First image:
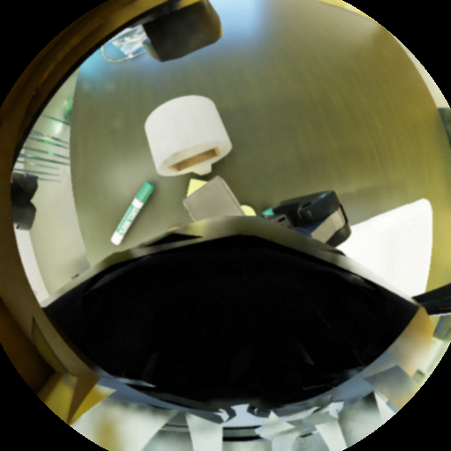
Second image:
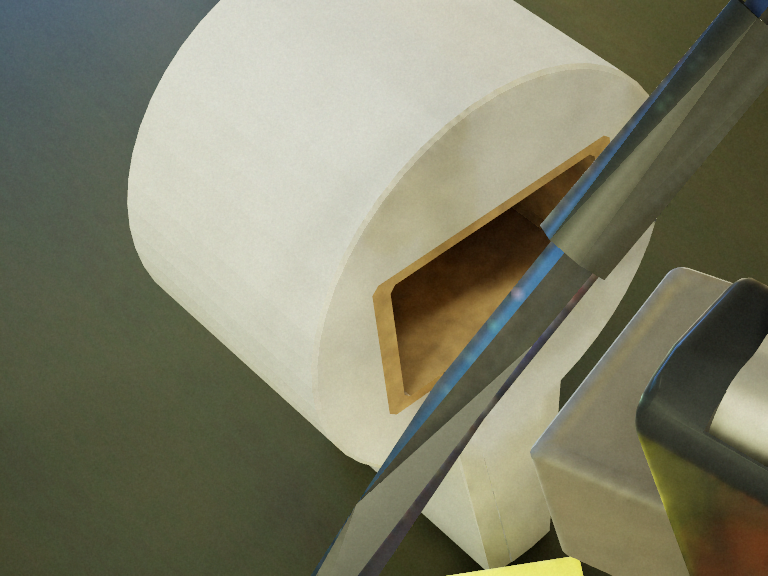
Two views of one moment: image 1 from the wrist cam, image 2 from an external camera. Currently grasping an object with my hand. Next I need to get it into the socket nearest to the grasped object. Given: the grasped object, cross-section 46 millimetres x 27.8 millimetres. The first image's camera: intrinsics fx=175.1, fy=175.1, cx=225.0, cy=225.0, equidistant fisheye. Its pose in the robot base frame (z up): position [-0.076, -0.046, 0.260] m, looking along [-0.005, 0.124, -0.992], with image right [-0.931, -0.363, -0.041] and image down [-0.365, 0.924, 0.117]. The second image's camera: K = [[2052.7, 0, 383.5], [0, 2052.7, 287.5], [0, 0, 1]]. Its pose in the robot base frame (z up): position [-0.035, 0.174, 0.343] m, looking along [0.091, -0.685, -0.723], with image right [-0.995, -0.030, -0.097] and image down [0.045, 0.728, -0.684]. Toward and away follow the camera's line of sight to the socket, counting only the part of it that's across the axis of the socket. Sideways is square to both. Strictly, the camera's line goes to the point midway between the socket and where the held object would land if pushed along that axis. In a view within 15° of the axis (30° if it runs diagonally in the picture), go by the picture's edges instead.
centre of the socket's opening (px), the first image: (195, 160)
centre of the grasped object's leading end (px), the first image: (203, 189)
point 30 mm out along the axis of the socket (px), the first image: (204, 186)
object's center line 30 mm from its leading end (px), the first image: (218, 213)
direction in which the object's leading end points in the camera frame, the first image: [-0.53, -0.85, 0.06]
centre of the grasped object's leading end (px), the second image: (615, 406)
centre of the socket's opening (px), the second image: (499, 275)
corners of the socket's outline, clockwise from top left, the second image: (389, 288), (594, 151), (598, 264), (405, 399)
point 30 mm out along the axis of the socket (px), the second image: (618, 367)
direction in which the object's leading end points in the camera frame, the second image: [-0.77, -0.29, 0.57]
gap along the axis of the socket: 3.2 cm
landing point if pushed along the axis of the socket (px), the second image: (489, 306)
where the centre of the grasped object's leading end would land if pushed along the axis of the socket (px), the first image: (193, 162)
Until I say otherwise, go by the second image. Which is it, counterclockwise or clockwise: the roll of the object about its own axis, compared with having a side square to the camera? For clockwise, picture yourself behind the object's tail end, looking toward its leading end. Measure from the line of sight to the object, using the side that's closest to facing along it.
clockwise
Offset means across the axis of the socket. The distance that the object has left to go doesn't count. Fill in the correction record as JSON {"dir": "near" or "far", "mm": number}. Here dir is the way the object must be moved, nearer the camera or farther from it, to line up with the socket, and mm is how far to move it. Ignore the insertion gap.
{"dir": "near", "mm": 3}
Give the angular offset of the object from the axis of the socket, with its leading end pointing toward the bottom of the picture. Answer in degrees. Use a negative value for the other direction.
15
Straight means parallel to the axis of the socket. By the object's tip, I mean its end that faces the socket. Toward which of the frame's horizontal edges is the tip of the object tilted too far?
Toward the bottom edge
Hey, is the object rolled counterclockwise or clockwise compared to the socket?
counterclockwise
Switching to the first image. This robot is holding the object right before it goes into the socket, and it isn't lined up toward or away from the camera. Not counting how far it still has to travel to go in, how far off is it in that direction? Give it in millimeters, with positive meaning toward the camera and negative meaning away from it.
-6 mm
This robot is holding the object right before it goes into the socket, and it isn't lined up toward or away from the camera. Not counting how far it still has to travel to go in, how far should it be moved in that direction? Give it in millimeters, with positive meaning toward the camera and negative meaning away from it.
+6 mm
